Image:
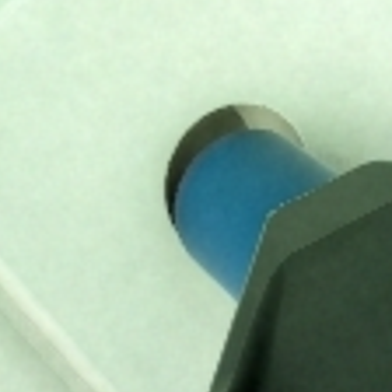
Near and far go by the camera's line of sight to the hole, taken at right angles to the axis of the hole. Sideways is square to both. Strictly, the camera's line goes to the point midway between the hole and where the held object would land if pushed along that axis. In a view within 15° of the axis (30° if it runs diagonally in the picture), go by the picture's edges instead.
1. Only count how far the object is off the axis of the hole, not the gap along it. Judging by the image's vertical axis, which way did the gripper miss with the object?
Down
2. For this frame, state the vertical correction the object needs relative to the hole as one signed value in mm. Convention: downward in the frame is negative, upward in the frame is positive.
+2 mm
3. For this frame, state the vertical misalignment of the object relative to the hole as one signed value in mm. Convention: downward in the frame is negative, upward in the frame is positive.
-2 mm
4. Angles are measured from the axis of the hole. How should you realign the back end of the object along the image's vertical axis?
Tilt it up
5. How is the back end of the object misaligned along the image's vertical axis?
Tilted down
